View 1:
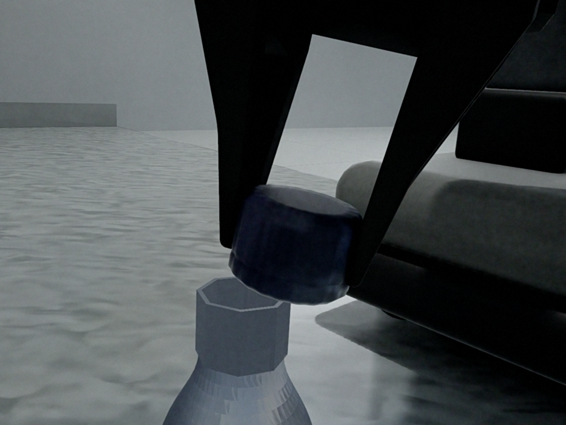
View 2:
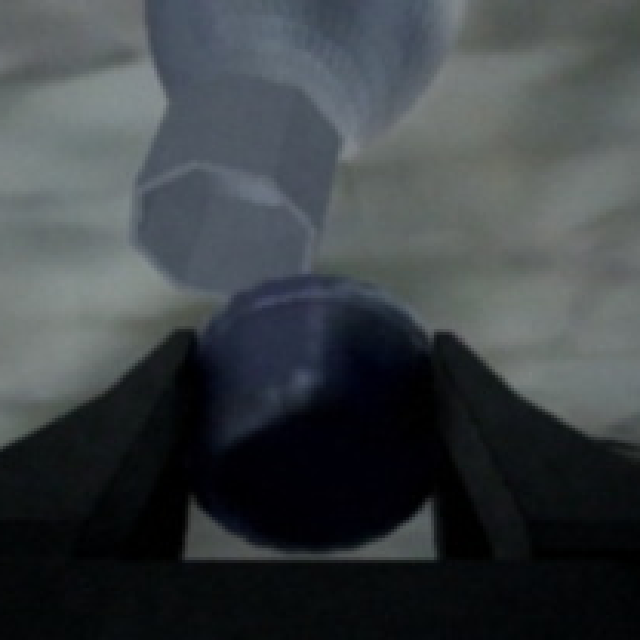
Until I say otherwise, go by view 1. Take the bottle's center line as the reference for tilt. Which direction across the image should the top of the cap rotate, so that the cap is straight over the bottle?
Left

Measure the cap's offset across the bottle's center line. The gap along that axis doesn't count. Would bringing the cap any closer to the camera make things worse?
Yes

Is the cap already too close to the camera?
Yes

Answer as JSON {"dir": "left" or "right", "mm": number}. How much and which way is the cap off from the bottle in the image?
{"dir": "right", "mm": 12.6}
